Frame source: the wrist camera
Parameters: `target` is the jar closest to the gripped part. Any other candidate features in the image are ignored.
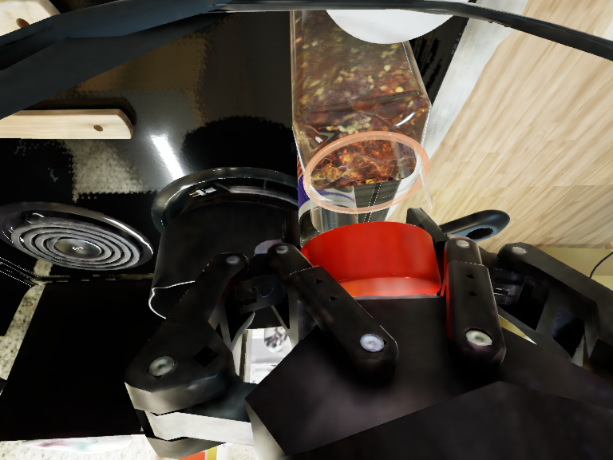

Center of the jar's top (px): [365, 181]
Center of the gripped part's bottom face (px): [364, 251]
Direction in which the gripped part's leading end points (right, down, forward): [-0.04, -0.89, 0.44]
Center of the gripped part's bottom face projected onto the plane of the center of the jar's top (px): [356, 195]
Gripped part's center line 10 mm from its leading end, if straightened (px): [367, 273]
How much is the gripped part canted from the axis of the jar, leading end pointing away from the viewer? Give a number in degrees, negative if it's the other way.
-3
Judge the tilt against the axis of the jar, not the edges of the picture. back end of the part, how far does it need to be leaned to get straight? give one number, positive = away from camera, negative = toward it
-3°
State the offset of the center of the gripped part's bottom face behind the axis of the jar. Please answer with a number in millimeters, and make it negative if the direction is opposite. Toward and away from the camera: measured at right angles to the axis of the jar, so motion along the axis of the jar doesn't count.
10.1
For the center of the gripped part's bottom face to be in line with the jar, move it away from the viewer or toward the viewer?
Toward
